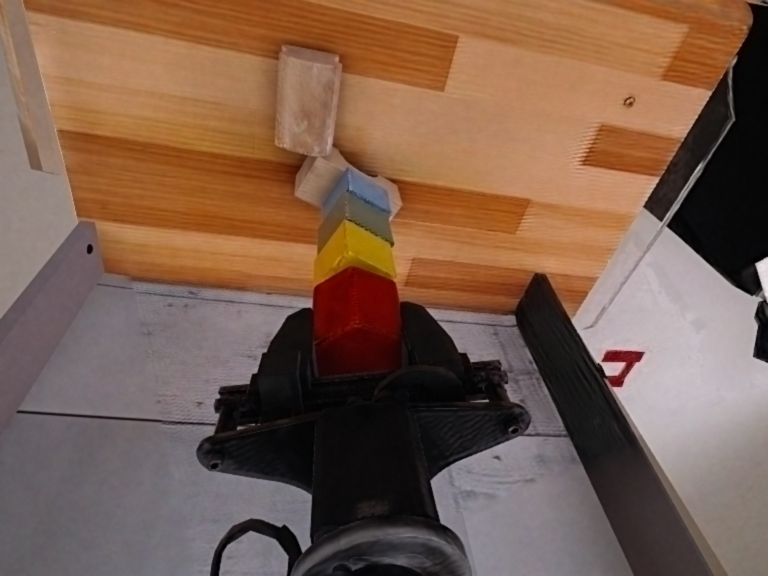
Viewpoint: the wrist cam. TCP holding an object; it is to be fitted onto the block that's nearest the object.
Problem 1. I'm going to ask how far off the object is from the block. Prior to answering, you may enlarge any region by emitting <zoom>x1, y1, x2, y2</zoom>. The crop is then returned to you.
<zoom>250, 210, 450, 410</zoom>
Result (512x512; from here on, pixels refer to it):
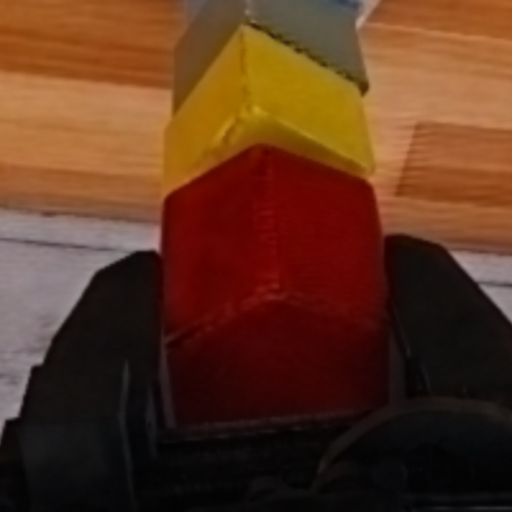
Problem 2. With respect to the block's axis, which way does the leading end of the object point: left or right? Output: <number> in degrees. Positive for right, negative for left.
0
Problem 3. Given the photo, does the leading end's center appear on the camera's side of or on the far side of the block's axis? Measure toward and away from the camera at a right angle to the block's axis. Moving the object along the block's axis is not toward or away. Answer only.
far side
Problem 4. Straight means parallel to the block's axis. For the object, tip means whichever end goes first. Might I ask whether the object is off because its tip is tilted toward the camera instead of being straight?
No
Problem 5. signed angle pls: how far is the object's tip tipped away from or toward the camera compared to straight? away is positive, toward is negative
+4°
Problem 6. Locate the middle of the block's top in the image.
[268, 196]
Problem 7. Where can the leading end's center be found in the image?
[272, 238]
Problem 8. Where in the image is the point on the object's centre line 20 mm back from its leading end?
[277, 309]
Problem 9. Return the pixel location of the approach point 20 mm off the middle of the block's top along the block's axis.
[274, 269]
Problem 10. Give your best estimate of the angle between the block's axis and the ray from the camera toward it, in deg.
38 deg
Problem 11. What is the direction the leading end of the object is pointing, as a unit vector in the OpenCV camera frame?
[-0.09, -0.57, 0.82]
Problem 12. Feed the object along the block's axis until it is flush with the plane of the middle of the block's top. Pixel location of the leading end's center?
[270, 220]
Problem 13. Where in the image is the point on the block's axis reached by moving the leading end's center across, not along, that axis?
[270, 213]
